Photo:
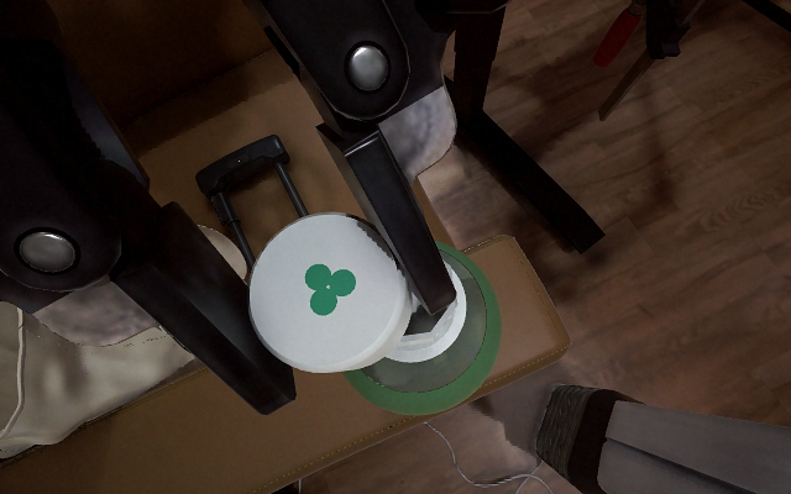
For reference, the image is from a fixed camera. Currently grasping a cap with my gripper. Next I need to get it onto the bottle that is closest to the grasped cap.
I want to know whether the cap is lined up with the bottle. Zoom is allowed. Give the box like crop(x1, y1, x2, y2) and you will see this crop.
crop(150, 114, 530, 494)
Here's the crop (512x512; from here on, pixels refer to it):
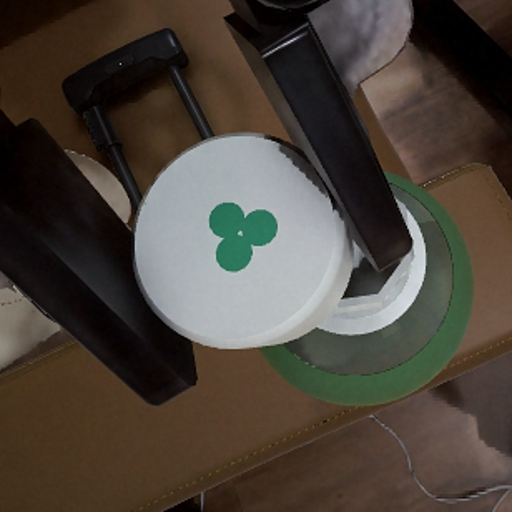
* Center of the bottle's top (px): [346, 239]
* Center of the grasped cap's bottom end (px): [265, 252]
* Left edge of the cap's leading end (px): [179, 254]
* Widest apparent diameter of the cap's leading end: 181 px
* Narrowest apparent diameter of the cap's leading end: 170 px
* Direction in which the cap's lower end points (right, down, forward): [0.10, 0.28, 0.95]
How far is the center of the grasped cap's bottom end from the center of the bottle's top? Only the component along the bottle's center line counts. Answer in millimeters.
Can't tell exactly when looking along the axis: probably 1 to 12 mm. A side view would help.
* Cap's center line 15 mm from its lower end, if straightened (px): [243, 235]
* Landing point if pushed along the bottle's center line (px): [270, 256]
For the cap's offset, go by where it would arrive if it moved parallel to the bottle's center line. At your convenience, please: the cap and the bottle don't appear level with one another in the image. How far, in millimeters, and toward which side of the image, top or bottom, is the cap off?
Toward the bottom, 2.9 mm
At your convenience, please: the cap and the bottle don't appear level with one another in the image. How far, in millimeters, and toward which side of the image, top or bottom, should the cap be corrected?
Toward the top, 2.9 mm
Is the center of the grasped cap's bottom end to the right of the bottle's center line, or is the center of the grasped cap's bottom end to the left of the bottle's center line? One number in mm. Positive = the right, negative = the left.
-13.5
